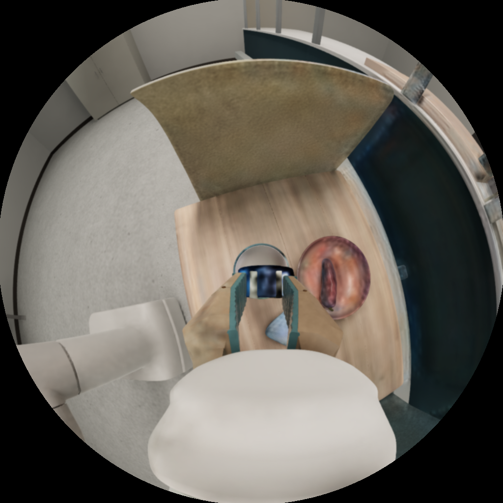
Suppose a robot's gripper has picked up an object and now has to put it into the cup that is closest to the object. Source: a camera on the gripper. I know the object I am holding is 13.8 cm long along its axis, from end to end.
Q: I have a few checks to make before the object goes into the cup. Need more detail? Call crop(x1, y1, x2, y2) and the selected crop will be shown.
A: crop(160, 220, 330, 390)
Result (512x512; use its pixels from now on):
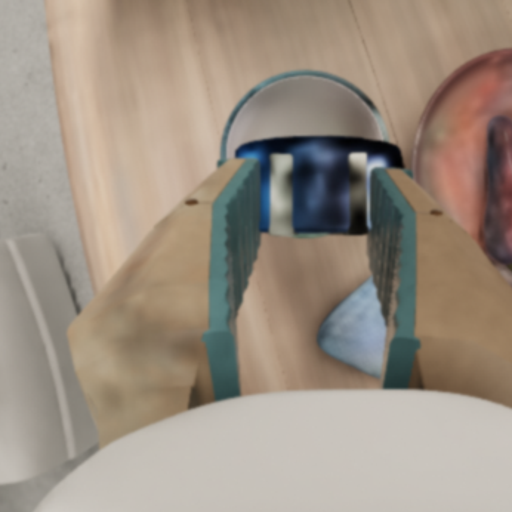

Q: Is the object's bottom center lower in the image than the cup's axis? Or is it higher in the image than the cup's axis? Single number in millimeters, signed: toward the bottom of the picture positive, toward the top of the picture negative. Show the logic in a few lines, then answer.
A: Bottom at x=312, y=207, cup at x=305, y=151
Gap along the axis ≈ 9.8 mm
Pushed straight in, it lands at x=312, y=207
Its miss has a component of 56.0 px toward the bottom of the picture
Scale that way ≈ 1.65 px/mm
Offset = 56.0 / 1.65 = 33.9 mm
Final answer: 33.9
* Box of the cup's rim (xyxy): [225, 74, 384, 232]
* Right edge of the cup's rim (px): x=386, y=150
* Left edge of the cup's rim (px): x=224, y=152
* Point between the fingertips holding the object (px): x=318, y=196
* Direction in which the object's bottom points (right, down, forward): [0.06, 0.26, 0.96]
